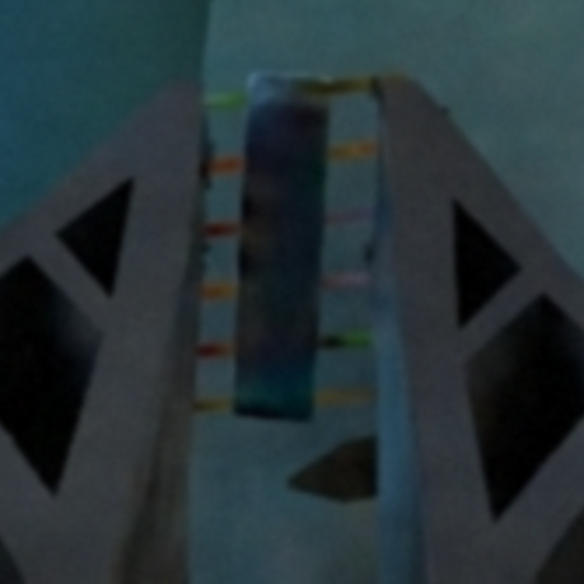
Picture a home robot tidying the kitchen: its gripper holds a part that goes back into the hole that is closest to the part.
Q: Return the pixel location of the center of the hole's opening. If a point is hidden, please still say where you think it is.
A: [401, 461]
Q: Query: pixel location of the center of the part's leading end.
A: [286, 418]
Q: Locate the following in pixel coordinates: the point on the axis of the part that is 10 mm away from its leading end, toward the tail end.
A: [299, 224]
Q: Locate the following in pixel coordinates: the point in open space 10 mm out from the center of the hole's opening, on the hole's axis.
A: [342, 275]
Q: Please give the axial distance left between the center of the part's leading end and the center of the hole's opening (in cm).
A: 0.30
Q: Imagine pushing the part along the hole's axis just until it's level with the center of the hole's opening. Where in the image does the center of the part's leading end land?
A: [304, 471]
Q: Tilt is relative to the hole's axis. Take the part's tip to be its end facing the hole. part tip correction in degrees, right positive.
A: 17
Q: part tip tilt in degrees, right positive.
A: -17
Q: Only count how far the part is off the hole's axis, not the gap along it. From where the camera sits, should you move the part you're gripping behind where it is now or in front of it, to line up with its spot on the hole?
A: In front
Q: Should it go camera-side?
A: Yes.
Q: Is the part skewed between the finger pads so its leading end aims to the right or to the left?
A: left
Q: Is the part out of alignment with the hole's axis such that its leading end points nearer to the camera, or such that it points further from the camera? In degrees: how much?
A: 4 degrees further
